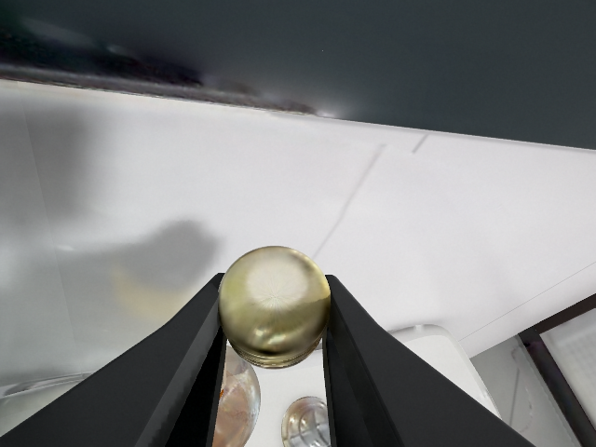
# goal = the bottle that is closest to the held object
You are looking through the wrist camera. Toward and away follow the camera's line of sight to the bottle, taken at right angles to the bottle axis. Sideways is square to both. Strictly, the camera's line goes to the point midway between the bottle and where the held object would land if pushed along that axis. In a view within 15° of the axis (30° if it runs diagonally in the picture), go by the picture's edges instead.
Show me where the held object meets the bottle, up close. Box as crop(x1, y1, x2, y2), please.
crop(150, 197, 400, 447)
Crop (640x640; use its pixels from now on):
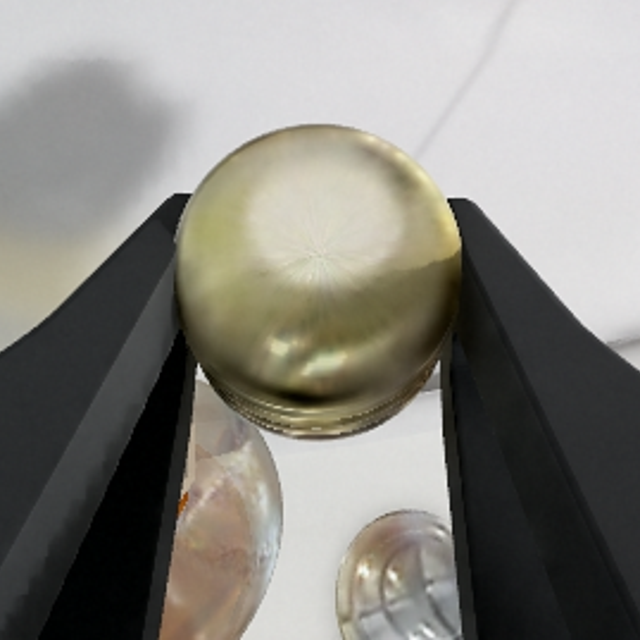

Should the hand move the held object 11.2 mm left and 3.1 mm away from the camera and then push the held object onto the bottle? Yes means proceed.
No. Swing the held object's rear end 9 degrees right and 17 degrees away from the camera, pivoting on its bottom. Then make that move, and slide it straight on.

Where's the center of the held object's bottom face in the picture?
(319, 304)

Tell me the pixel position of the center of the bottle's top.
(133, 454)

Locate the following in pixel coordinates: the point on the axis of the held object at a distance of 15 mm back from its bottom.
(322, 268)

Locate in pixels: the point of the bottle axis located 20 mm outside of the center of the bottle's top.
(152, 415)

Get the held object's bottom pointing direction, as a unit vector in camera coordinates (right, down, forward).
[-0.07, 0.44, 0.89]

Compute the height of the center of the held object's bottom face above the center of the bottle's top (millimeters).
83.0 mm

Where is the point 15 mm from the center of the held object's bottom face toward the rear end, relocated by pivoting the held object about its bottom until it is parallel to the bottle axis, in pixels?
(363, 242)

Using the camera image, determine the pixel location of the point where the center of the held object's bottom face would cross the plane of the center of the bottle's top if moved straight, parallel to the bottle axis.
(178, 504)
